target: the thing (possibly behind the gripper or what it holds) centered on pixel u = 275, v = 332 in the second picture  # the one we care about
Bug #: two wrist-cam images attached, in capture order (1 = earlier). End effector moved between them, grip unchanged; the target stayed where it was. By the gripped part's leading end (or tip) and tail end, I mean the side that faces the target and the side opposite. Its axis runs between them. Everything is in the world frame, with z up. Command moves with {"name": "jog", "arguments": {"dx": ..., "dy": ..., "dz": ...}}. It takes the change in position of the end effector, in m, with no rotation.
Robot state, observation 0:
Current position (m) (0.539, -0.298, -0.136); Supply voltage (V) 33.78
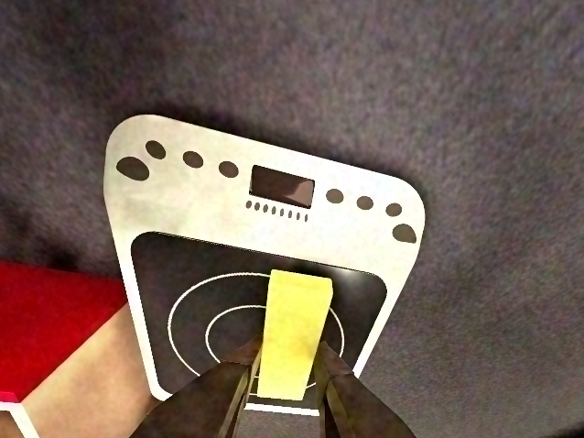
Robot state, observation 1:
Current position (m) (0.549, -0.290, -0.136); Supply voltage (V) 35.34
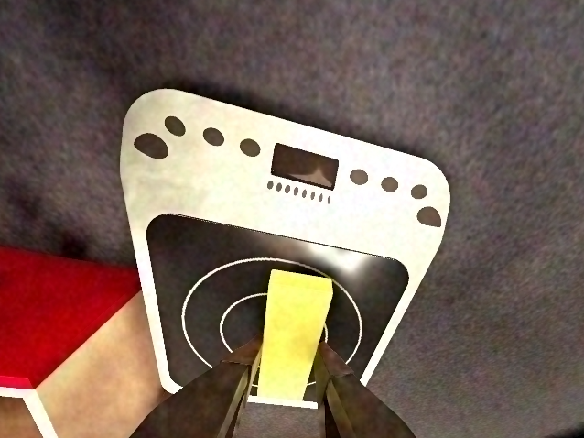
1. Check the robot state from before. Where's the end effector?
(0.549, -0.290, -0.136)
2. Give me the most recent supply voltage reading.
35.34 V
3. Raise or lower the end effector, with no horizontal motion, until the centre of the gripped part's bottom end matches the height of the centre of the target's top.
{"name": "jog", "arguments": {"dx": 0.000, "dy": 0.000, "dz": -0.015}}
